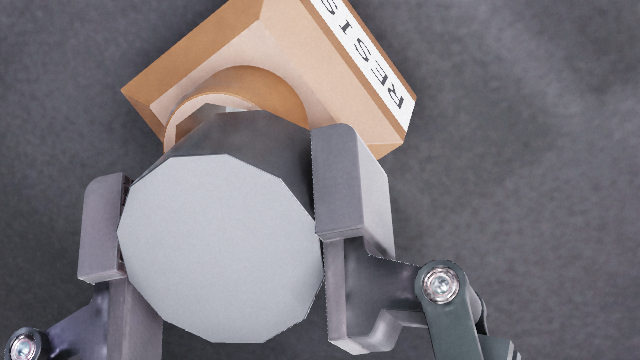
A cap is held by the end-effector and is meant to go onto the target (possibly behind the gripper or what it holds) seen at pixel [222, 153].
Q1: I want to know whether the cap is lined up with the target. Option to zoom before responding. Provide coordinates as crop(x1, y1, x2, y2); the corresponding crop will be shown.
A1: crop(130, 30, 460, 360)
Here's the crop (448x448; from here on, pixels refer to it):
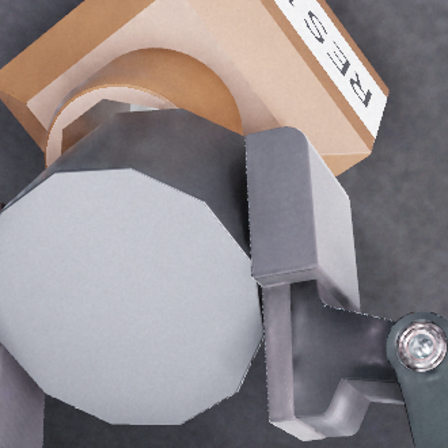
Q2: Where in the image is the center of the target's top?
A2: [125, 168]
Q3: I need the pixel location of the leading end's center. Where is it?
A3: [171, 227]
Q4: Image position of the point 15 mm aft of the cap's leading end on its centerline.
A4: [137, 277]
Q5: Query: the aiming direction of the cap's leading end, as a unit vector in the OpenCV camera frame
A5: [0.20, -0.39, 0.90]
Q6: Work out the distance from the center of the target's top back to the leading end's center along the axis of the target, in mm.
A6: 3.9 mm
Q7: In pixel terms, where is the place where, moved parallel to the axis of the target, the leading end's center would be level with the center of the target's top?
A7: [178, 217]
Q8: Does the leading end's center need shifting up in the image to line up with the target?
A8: yes
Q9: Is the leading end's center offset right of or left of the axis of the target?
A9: right
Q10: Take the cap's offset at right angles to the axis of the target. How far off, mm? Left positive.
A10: -7.5 mm
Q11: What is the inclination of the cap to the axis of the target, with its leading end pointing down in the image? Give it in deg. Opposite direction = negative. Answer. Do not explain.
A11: -1
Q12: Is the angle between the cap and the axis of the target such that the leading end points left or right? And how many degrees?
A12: 0°
